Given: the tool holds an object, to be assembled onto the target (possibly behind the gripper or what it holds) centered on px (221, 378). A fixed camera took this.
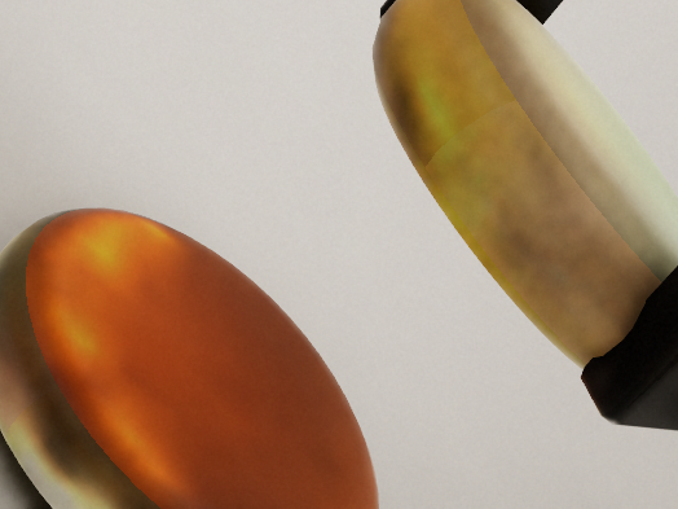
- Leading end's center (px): (491, 220)
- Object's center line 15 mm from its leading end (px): (583, 153)
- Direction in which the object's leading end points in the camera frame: [-0.76, 0.60, 0.25]
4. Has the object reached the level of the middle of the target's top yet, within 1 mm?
No
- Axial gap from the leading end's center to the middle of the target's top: 38 mm
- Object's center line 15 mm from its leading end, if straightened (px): (570, 146)
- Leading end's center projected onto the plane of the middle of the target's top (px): (305, 397)
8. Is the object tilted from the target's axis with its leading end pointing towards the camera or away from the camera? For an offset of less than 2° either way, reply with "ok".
Towards
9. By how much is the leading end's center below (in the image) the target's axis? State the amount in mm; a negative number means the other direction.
10
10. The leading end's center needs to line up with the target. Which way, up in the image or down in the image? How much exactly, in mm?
Up, 10 mm
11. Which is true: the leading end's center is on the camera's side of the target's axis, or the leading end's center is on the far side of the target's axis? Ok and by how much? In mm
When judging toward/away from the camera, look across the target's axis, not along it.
Far side, 14 mm
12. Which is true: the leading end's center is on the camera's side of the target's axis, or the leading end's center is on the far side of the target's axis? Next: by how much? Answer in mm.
Far side, 14 mm
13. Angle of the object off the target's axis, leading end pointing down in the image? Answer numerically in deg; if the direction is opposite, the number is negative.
-7
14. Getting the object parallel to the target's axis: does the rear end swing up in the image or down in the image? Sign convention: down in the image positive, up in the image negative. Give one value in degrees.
-7
